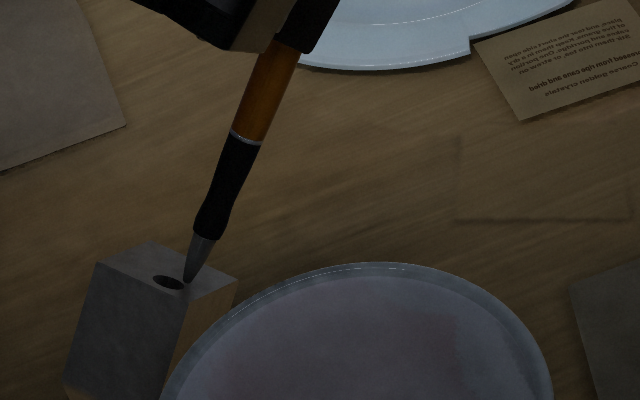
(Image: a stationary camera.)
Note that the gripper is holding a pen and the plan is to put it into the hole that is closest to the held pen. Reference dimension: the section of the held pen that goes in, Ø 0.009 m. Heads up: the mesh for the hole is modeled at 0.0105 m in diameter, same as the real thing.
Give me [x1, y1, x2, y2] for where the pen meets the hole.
[120, 170, 250, 300]
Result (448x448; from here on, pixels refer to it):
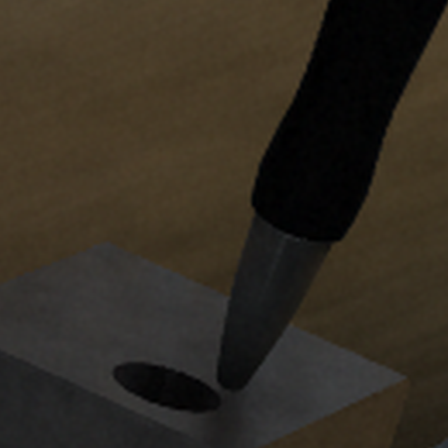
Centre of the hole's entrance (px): (167, 387)
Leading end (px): (228, 386)
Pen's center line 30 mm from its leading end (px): (345, 100)
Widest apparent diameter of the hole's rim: 114 px
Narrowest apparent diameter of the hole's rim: 38 px
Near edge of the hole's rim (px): (161, 405)
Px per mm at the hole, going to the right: 10.9
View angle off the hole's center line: 70°
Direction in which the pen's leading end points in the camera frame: [-0.37, 0.87, 0.31]

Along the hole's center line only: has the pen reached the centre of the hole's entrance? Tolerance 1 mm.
Yes
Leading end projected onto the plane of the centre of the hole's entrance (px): (226, 393)
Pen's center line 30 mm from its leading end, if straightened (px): (321, 89)
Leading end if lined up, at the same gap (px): (169, 380)

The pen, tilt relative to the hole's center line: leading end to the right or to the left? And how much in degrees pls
Left, 5°

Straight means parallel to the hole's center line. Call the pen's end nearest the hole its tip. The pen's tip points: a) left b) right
a

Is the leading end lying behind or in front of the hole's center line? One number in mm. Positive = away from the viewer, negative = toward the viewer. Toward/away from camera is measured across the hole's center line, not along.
+3.3
